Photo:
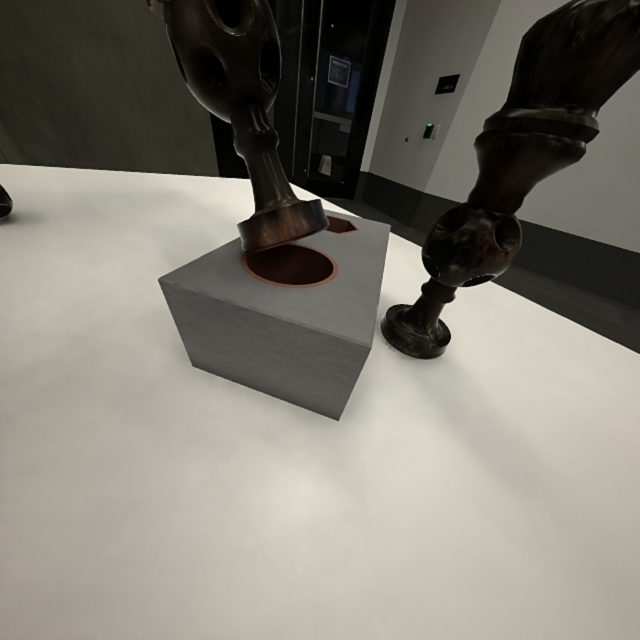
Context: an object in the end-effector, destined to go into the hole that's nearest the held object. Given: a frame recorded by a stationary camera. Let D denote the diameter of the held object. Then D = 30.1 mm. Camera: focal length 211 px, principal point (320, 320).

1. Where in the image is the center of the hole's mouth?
(291, 261)

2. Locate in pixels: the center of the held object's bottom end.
(287, 240)

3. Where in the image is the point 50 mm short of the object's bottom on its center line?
(219, 31)

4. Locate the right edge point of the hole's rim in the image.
(333, 265)

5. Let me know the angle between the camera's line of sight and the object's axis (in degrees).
87 degrees

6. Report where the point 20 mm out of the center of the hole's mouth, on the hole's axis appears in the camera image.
(295, 199)

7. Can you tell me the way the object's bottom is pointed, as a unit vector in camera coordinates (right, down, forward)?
[0.27, 0.87, 0.42]

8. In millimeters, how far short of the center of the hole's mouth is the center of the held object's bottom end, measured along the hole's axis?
6.9 mm

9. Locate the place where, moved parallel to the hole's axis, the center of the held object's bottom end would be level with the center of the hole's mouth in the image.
(287, 259)

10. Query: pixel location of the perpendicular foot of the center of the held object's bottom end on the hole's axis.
(292, 242)

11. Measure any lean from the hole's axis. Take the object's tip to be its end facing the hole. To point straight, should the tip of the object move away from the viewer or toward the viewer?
away

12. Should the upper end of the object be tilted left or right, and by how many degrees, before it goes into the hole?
Right, 22 degrees

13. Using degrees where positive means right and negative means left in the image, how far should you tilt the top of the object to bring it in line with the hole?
22°

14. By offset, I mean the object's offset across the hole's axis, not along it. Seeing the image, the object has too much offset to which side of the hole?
The left

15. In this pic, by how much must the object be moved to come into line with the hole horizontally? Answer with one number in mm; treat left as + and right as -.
-1.6 mm

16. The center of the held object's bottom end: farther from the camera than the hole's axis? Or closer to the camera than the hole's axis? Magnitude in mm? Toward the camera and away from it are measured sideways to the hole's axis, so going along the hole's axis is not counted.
Farther, 1.7 mm

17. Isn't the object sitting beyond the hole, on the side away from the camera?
Yes
